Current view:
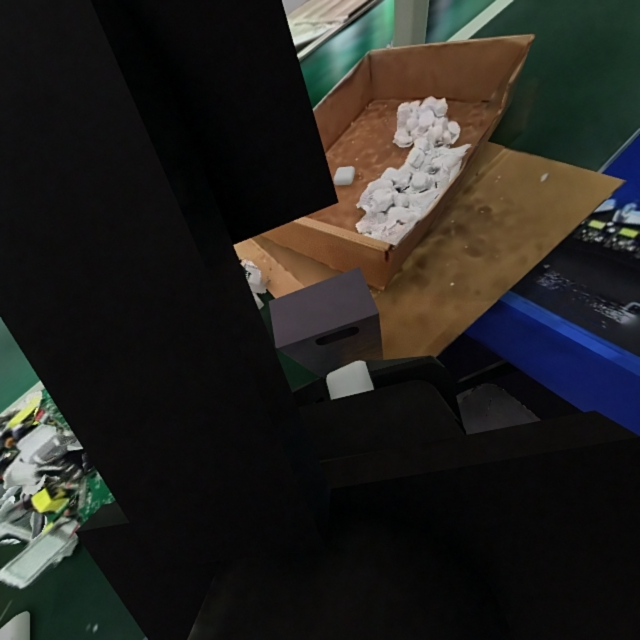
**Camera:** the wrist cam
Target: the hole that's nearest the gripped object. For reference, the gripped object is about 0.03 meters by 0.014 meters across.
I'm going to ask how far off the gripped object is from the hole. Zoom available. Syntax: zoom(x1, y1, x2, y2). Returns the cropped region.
zoom(280, 310, 390, 420)
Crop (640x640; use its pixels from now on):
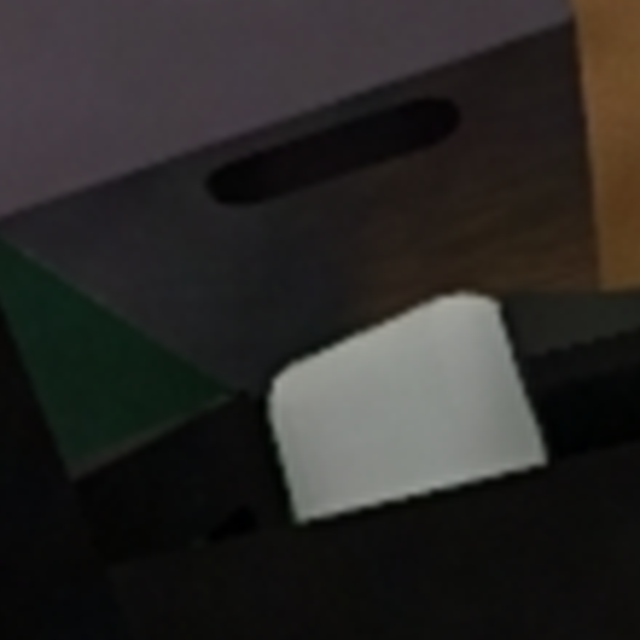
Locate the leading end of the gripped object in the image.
[380, 331]
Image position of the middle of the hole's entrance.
[333, 154]
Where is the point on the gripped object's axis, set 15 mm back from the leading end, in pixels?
[421, 465]
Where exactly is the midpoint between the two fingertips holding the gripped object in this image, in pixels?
[392, 397]
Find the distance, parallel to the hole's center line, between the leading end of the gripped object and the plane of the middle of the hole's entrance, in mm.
21.4 mm
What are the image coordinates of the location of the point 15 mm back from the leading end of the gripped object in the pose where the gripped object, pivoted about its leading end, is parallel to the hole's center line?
[420, 465]
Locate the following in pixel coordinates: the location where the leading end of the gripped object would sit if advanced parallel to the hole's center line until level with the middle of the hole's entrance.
[329, 161]
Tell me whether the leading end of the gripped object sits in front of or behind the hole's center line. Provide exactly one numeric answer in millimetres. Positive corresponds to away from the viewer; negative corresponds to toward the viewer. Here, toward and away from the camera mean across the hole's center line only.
+1.8
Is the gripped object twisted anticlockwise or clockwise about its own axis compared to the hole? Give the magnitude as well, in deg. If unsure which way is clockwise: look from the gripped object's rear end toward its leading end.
Anticlockwise, 24.5°
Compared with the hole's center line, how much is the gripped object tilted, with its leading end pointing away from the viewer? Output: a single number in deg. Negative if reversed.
-1.3
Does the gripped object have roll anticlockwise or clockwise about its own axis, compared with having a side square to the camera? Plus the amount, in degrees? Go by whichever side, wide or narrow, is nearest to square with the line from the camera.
Anticlockwise, 30.5°
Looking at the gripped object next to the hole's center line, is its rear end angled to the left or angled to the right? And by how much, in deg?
Right, 0.2°
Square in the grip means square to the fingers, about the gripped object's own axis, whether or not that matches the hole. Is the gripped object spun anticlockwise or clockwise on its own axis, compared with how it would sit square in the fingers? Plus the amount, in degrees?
Anticlockwise, 23.4°
